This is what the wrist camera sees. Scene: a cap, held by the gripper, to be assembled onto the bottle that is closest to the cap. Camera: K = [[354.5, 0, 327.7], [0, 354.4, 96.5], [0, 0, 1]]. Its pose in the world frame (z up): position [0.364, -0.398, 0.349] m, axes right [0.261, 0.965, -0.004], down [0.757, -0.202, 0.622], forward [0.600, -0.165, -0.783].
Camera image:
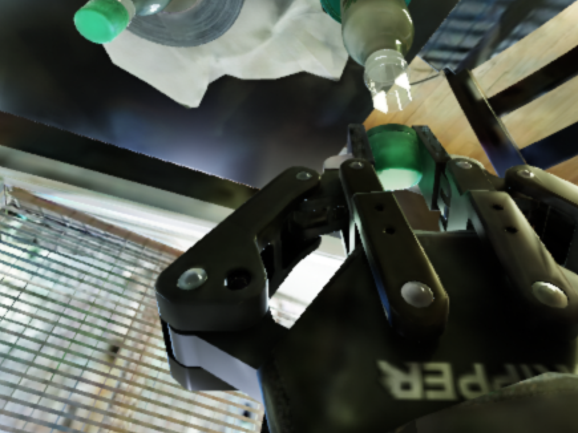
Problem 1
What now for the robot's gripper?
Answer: Swing the cap's tail end 3 deg right and 15 deg closer to the camera, pivoting on its leading end. Shift the cap 5.2 mm right and 2.2 mm closer to the camera. Then slide it straight on.

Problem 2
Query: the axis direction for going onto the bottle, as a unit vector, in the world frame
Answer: [0.00, 0.00, -1.00]

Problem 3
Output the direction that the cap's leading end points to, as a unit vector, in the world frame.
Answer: [-0.25, 0.06, -0.97]

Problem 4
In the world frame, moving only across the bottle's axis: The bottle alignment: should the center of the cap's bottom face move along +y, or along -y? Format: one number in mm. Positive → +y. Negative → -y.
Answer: 5.2

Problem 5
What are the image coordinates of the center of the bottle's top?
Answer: [391, 98]

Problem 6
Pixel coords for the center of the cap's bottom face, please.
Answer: [388, 137]

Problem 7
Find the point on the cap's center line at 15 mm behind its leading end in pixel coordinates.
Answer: [392, 167]

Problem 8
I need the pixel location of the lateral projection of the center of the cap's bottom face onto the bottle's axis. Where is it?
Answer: [399, 132]

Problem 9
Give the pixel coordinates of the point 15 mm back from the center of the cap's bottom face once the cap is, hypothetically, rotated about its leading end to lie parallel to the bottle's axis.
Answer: [393, 162]
